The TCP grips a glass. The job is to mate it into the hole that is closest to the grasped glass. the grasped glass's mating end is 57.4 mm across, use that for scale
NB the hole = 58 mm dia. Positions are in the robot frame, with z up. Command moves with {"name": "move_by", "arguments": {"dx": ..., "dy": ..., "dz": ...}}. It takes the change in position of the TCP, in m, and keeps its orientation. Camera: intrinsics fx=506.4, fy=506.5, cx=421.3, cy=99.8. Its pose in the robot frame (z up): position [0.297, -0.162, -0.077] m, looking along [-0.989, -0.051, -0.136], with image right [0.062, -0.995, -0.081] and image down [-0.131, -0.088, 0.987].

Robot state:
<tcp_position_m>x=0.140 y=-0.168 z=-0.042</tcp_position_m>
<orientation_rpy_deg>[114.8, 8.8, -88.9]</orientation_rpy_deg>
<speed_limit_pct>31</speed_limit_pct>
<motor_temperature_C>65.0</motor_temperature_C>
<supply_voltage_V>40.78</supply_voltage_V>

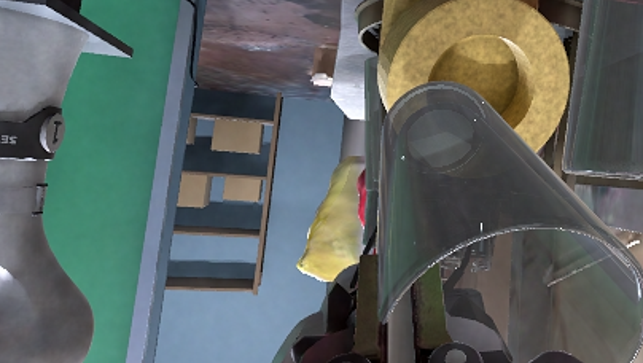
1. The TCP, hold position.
{"name": "move_by", "arguments": {"dx": 0.000, "dy": 0.000, "dz": 0.000}}
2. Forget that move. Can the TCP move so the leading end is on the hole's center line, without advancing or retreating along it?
{"name": "move_by", "arguments": {"dx": 0.002, "dy": -0.026, "dz": -0.017}}
